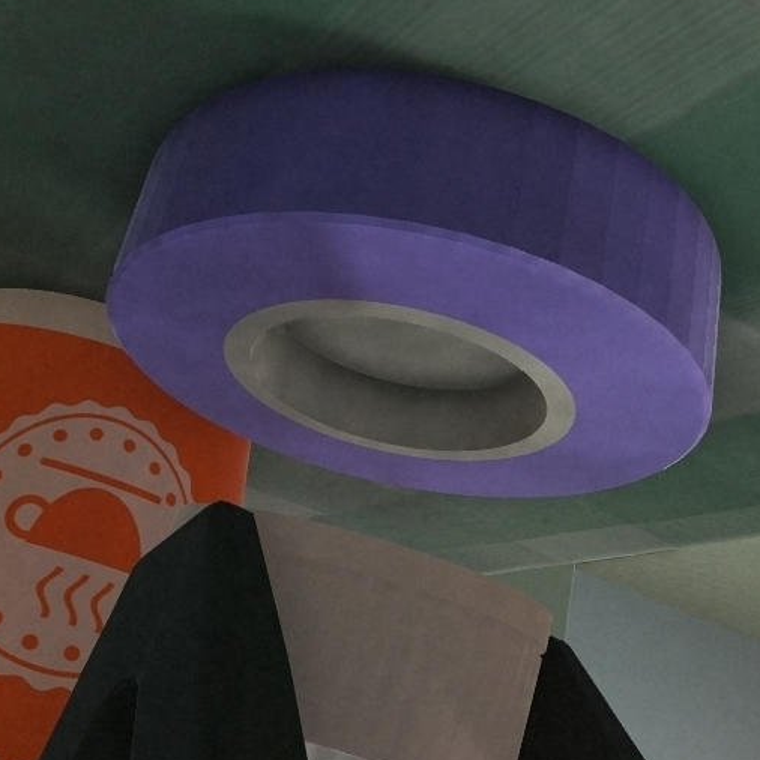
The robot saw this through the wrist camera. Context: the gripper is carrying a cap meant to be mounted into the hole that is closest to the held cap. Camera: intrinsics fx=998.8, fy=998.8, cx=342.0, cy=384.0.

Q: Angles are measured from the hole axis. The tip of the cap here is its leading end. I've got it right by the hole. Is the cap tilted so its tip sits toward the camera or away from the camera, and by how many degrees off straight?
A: Tip toward the camera, 5.0°
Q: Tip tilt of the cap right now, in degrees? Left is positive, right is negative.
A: -3.5°
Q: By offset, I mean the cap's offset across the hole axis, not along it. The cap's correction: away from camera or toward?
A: Away from the camera.
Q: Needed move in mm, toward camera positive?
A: -20.8 mm
